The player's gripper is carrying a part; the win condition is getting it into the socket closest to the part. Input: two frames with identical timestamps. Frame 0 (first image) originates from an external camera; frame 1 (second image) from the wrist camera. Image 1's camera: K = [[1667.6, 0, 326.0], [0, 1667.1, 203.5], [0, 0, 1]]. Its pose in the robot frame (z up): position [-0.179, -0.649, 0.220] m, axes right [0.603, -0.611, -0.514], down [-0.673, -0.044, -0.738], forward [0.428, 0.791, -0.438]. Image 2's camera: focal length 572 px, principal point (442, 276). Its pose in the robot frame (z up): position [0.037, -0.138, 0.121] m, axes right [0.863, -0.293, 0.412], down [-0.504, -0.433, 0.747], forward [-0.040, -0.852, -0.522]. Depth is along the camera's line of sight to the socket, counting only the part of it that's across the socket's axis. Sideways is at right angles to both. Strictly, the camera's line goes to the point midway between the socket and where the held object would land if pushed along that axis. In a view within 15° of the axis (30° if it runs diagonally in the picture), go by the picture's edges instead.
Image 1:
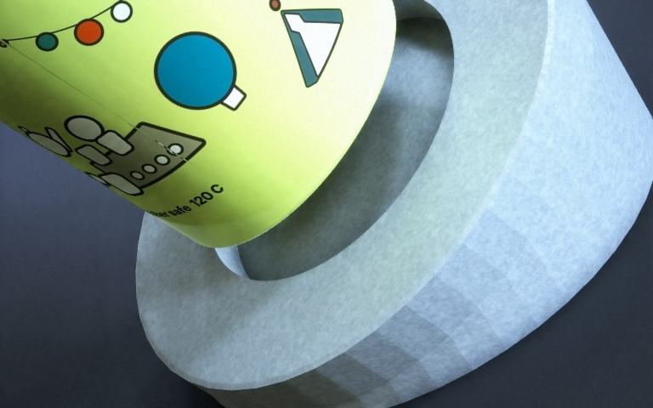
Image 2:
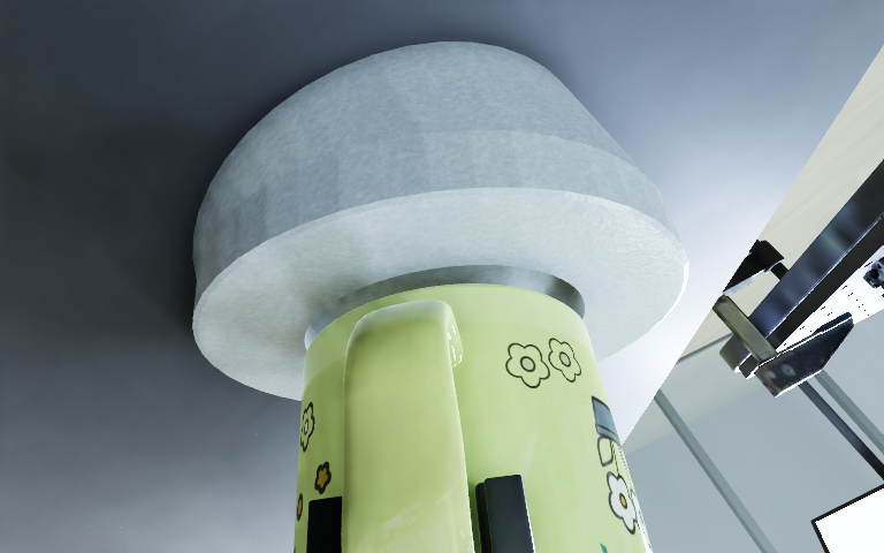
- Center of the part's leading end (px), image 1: (287, 112)
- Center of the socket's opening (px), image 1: (325, 133)
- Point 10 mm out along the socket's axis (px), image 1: (299, 114)
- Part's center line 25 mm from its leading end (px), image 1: (215, 61)
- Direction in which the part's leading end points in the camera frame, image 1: [0.73, 0.50, 0.47]
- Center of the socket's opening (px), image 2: (446, 336)
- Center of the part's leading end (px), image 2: (447, 359)
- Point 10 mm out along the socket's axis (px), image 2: (450, 366)
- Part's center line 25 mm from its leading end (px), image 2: (456, 441)
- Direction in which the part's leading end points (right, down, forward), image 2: [-0.10, -0.82, 0.56]
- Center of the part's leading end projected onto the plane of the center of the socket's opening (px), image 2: (443, 329)
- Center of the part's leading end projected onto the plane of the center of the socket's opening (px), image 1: (312, 131)

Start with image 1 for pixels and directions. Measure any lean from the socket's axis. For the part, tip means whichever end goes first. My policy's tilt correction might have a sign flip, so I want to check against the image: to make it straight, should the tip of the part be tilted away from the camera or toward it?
The tip should be tilted away from the camera.

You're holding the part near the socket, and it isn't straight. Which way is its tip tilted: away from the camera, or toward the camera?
toward

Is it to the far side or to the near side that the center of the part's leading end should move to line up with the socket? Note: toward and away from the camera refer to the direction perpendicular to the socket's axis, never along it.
Near side

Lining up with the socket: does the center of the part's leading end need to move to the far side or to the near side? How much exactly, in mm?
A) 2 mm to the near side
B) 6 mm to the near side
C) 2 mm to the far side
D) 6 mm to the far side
B
